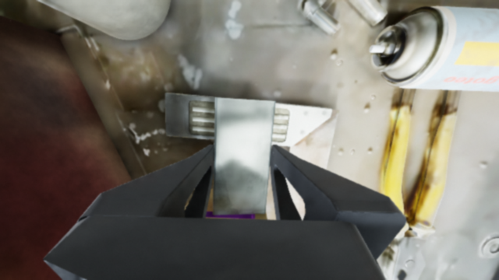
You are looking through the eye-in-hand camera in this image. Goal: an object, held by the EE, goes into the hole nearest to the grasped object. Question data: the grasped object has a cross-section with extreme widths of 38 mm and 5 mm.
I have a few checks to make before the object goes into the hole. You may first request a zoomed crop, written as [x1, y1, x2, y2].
[160, 60, 360, 260]
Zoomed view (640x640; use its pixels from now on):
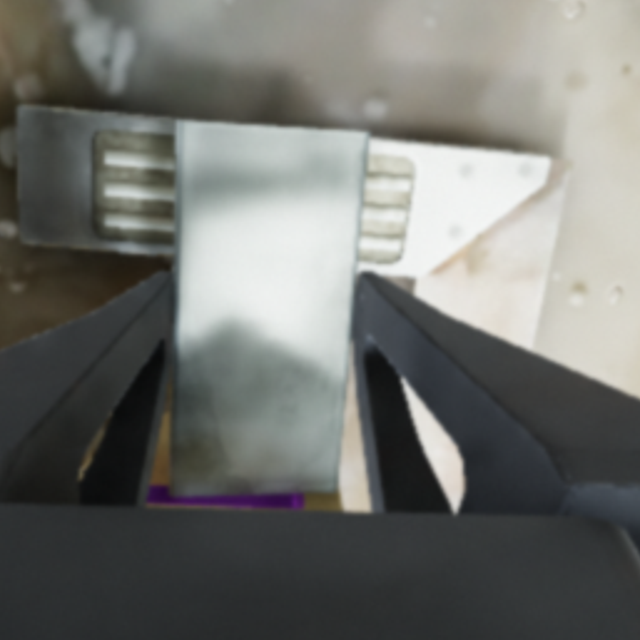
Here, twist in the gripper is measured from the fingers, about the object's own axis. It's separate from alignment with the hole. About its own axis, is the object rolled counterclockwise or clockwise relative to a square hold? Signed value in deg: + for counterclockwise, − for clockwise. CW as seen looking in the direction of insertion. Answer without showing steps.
5
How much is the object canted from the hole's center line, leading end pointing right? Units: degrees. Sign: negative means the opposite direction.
0
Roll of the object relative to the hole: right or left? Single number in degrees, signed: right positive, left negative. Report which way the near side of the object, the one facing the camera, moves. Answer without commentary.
6
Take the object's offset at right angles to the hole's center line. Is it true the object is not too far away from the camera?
No
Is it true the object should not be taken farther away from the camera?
Yes
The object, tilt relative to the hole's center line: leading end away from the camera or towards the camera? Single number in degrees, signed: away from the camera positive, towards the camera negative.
1
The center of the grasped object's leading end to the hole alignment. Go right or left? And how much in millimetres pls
left, 10.5 mm
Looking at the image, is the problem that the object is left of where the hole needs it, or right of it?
It's right of it.
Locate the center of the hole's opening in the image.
(206, 496)
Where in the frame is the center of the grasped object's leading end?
(254, 488)
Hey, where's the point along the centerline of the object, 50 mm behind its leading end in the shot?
(266, 274)
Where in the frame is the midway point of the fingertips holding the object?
(264, 298)
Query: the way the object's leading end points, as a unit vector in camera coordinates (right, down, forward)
[-0.06, 0.97, 0.22]
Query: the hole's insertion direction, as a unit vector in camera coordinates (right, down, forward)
[-0.06, 0.98, 0.21]
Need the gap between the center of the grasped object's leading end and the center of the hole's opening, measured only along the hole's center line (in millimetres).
0.3 mm
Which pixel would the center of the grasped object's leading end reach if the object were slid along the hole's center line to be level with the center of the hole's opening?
(254, 489)
